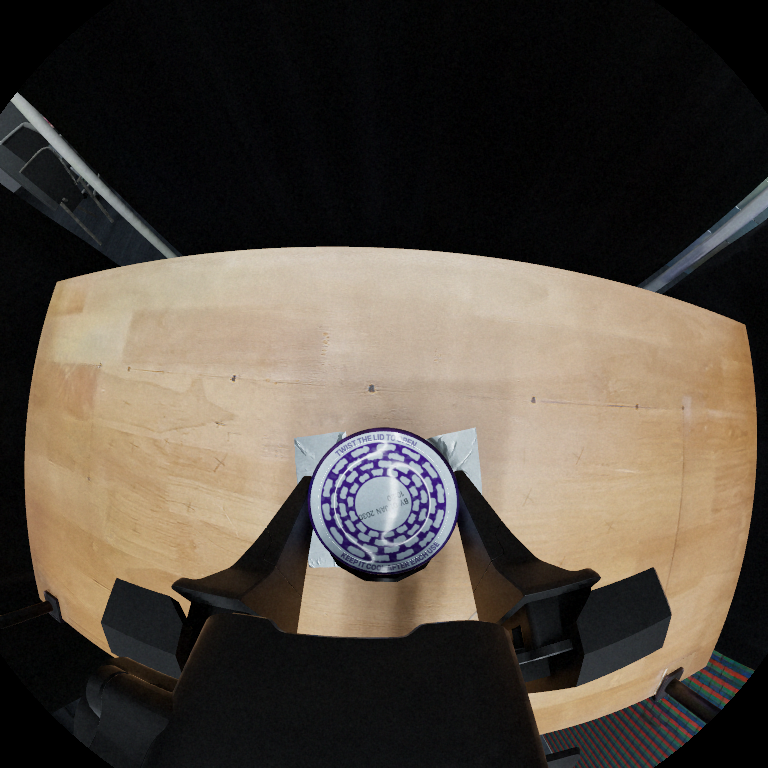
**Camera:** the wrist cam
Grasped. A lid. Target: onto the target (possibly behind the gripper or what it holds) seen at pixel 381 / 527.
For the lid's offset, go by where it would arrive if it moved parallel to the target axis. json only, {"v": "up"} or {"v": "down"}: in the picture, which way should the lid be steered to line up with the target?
{"v": "down"}

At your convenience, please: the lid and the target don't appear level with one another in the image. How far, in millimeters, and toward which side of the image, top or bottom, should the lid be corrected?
Toward the bottom, 15 mm

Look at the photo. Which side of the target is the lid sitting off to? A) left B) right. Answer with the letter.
B

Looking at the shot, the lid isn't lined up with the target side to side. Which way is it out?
Right

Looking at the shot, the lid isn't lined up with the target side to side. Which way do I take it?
Left
